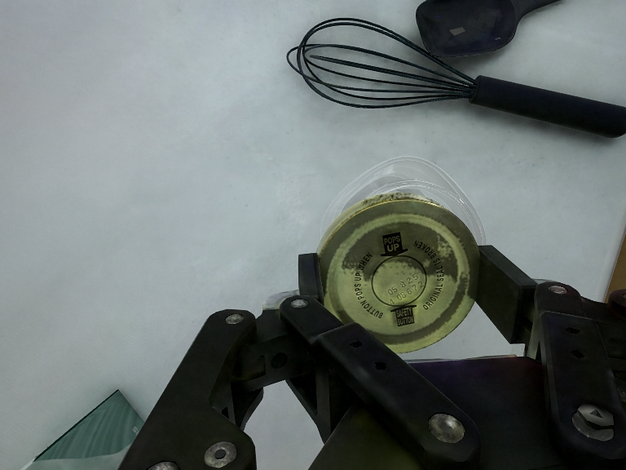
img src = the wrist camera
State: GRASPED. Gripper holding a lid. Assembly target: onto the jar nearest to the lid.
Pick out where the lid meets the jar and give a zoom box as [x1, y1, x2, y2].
[250, 130, 560, 440]
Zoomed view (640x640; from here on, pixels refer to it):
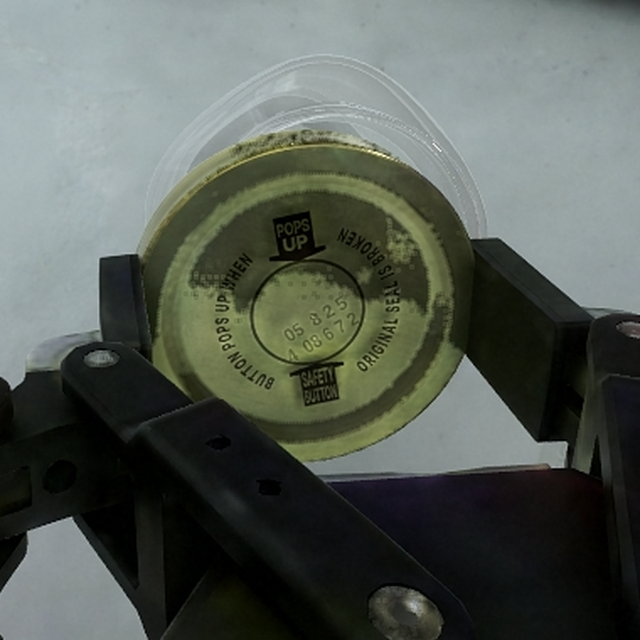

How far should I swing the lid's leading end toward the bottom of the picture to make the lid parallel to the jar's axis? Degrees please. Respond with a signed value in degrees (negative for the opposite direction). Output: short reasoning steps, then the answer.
Leading end at [293, 291]
10 mm back along its center line: [305, 312]
If it were straight, that would be at [298, 301]
The difference has a component of 11.2 px toward the bottom of the picture
At about 5.27 px/mm, that's 11.2 / 5.27 = 2.1 mm
Its tail end leans asin(2.1 / 10) = 12° that way, so its leading end points toward the top of the picture
Final answer: 12

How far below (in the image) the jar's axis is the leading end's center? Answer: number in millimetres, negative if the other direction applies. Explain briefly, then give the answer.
Leading end at [293, 291], jar at [338, 246]
Gap along the axis ≈ 15.3 mm
Pushed straight on, it lands at [286, 278]
Its miss has a component of 32.4 px toward the bottom of the picture
Scale that way ≈ 4.6 px/mm
Offset = 32.4 / 4.6 = 7.0 mm
Final answer: 7.0

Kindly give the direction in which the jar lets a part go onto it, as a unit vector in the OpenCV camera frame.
[0.09, -0.10, 0.99]
